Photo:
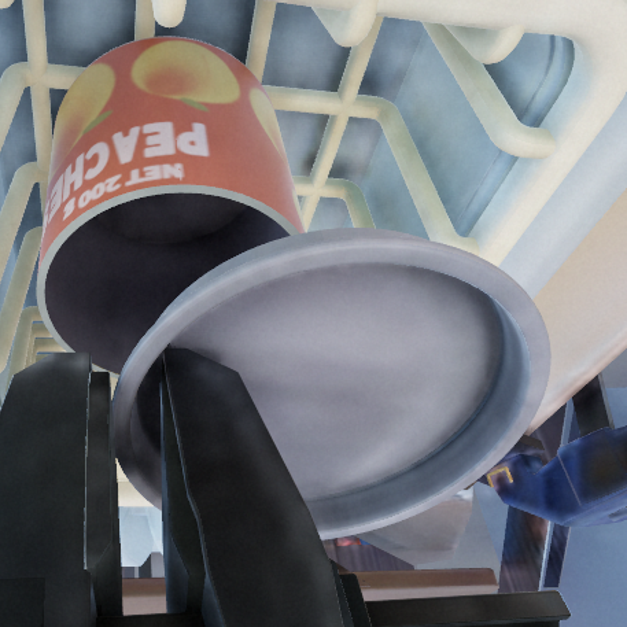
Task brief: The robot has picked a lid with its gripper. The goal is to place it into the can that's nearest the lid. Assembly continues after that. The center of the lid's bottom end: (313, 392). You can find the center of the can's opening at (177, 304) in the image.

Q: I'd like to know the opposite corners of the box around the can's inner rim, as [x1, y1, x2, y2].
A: [44, 191, 308, 382]

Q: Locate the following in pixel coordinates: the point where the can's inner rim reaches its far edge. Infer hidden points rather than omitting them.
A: (196, 380)

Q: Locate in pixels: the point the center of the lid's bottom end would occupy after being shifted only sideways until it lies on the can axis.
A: (190, 465)

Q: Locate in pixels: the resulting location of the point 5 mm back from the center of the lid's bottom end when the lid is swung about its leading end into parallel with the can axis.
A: (318, 418)

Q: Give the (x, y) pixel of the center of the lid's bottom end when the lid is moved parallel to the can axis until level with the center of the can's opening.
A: (276, 218)

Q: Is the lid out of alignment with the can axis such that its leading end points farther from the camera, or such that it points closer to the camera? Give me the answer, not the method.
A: farther

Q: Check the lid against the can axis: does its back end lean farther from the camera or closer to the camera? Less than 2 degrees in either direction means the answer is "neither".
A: closer

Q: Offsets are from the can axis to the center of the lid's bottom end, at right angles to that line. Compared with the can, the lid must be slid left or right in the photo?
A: Left

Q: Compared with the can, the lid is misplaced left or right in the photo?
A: Right

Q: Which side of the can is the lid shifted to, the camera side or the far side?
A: The camera side, 19 mm.

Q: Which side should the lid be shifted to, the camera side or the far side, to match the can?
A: The far side, 19 mm.
